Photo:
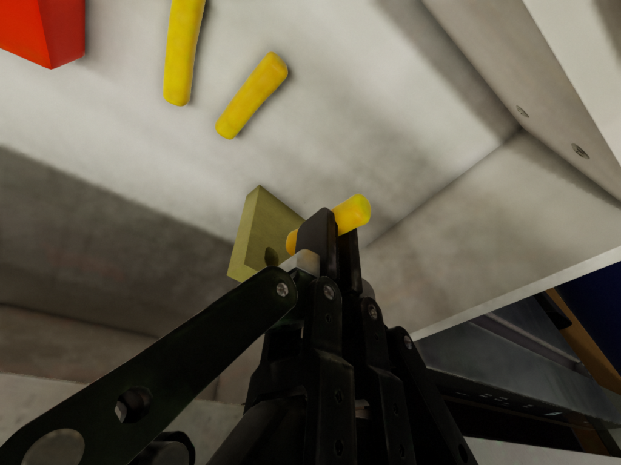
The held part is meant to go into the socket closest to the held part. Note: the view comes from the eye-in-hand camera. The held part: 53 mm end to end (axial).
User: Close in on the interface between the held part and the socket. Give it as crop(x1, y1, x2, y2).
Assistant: crop(210, 150, 390, 330)
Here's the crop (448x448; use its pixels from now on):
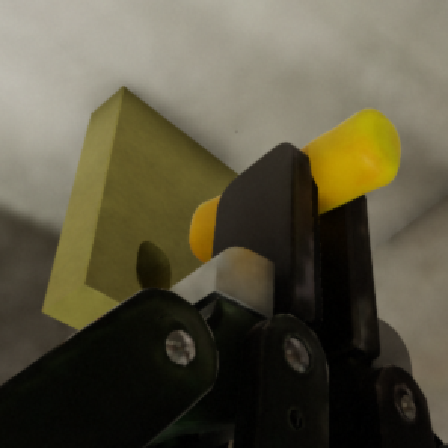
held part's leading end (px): [201, 238]
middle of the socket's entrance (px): [154, 271]
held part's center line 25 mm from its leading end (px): [276, 198]
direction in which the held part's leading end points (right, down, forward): [-0.65, 0.35, 0.67]
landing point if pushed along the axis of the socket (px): [131, 282]
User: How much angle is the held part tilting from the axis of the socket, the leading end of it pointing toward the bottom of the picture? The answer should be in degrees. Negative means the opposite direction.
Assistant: -3.1
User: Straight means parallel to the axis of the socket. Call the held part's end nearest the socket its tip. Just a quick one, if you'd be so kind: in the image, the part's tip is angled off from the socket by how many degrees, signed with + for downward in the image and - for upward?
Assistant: -3.1°
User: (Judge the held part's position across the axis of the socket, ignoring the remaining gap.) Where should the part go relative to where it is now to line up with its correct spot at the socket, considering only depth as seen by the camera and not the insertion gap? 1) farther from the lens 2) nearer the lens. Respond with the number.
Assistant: 1
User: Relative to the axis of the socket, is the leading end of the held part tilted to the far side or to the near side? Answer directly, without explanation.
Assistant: far side
